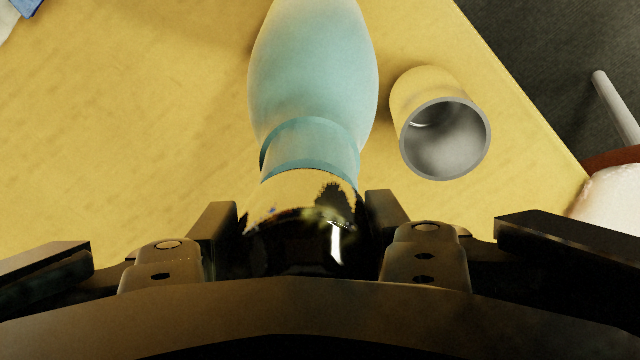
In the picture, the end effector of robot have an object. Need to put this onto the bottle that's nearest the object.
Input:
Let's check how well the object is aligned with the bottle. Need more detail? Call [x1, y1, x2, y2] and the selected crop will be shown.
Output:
[180, 100, 390, 310]
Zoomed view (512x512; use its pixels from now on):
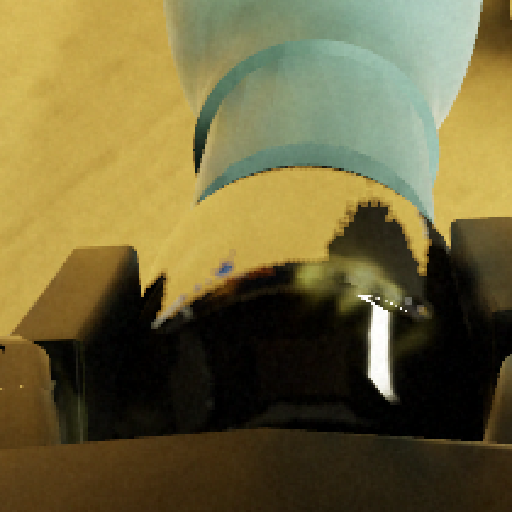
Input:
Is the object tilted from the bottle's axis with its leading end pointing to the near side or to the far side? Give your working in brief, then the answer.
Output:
If it were straight, the object would be seen about 32° from end-on
It's seen about 23° from end-on
Its back end leans 32 - 23 = 9° to the near side, so its leading end points to the far side
Answer: far side
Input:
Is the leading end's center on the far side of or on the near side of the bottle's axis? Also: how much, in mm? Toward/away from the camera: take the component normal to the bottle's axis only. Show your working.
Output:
Leading end at [306, 311], bottle at [309, 259]
Gap along the axis ≈ 12.6 mm
Pushed straight on, it lands at [308, 258]
Its miss has a component of 1.6 px to the near side
Scale that way ≈ 6.94 px/mm
Offset = 1.6 / 6.94 = 0.2 mm
Answer: 0.2 mm to the near side
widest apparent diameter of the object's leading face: 309 px
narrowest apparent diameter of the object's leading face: 283 px
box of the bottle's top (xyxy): [182, 144, 437, 366]
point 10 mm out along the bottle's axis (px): [308, 301]
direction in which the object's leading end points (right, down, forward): [0.00, -0.31, 0.95]
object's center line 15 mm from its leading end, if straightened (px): [303, 385]
